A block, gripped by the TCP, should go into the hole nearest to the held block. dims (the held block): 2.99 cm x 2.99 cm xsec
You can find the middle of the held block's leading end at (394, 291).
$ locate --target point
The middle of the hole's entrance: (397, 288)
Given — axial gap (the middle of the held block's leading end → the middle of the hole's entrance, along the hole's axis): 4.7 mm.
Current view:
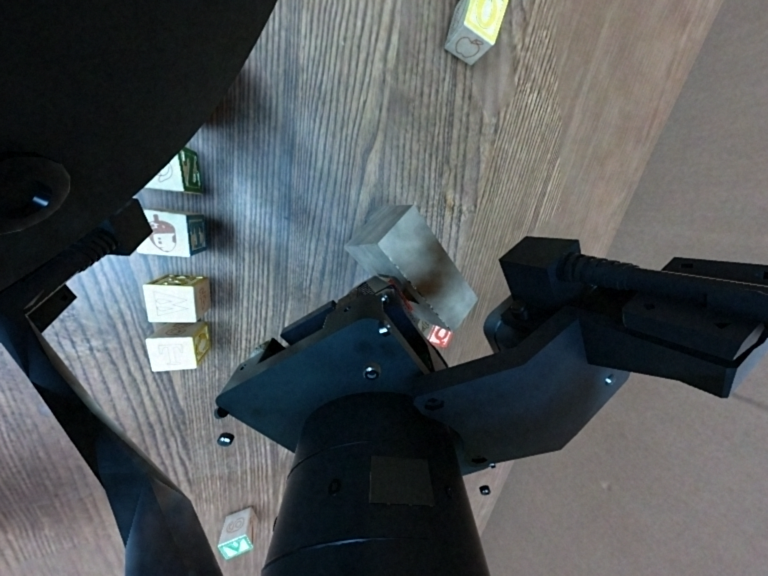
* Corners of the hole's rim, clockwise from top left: (376, 273), (395, 276), (420, 304), (398, 297)
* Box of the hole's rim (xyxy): [376, 273, 420, 304]
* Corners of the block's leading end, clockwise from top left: (376, 275), (391, 277), (414, 309), (396, 303)
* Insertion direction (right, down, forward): [0.63, -0.74, 0.23]
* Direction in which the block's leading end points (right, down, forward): [0.73, -0.65, 0.23]
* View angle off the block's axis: 75°
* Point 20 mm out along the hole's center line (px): (381, 307)
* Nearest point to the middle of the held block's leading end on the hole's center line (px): (393, 292)
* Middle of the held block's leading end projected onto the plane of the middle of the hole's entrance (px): (398, 287)

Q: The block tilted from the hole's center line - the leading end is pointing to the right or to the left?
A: Right

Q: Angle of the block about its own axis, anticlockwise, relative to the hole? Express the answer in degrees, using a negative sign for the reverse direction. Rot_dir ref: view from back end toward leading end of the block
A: 6

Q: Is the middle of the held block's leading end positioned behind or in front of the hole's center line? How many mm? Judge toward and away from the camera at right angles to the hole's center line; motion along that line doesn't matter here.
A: Hard to tell from this view: probably between 12.0 mm in front and 1.0 mm behind. I'd look again from closer, or from another side.
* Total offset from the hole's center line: 3.8 mm
